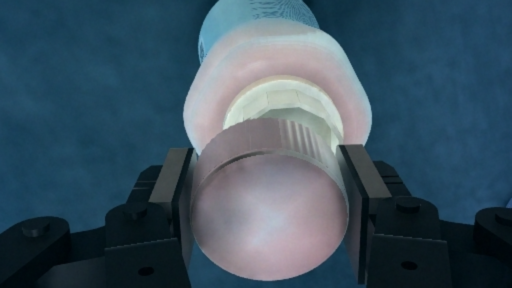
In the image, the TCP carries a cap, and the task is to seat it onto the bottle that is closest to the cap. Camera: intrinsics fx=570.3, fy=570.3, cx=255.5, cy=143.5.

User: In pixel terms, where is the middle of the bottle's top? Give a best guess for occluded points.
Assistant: [287, 157]
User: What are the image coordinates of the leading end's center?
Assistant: [266, 182]
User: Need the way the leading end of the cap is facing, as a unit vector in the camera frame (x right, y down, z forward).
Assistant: [-0.02, -0.48, 0.88]
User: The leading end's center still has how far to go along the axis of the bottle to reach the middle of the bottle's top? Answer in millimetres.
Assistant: 15 mm
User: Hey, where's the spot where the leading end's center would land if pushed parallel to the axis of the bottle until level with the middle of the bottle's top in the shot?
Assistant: [263, 161]
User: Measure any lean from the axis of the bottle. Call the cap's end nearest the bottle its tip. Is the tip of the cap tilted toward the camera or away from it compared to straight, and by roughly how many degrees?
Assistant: Toward the camera, 7°
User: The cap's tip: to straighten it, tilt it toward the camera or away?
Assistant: Away, by 7°.
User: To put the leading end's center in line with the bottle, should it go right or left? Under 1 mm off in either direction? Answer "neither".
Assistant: Right
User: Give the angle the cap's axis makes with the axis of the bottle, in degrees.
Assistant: 8°
